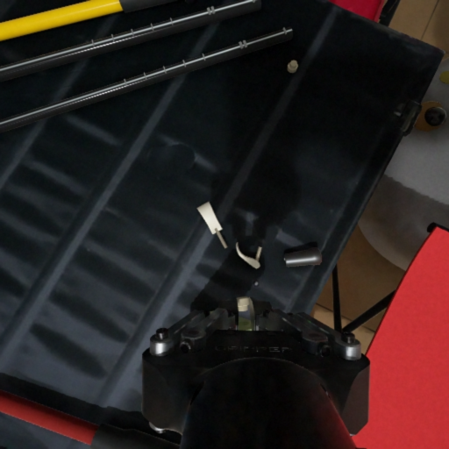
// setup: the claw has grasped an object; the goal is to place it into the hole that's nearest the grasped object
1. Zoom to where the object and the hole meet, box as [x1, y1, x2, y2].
[200, 260, 300, 360]
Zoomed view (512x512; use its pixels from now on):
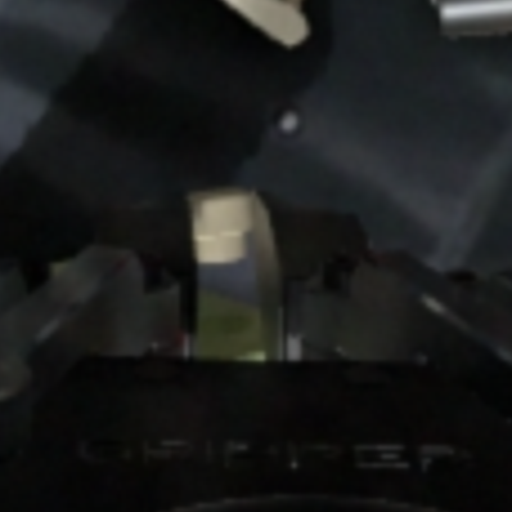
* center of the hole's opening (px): (214, 326)
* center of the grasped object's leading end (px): (222, 257)
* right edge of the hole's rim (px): (255, 321)
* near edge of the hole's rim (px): (215, 336)
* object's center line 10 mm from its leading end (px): (214, 194)
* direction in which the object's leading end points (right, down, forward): [0.11, 0.98, -0.15]
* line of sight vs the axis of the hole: 77°
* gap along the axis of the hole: 12 mm
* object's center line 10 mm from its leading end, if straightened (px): (213, 194)
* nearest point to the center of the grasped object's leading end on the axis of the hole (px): (204, 250)
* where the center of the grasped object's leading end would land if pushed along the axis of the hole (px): (232, 336)
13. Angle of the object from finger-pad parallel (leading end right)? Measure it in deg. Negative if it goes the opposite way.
7
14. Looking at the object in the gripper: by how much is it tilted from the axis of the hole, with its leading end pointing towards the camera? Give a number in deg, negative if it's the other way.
2
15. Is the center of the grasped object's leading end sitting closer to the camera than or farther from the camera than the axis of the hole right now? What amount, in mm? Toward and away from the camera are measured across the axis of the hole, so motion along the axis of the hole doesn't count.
Can't tell exactly from this view: probably between 12 mm closer and 1 mm farther. A closer look or another angle would help.
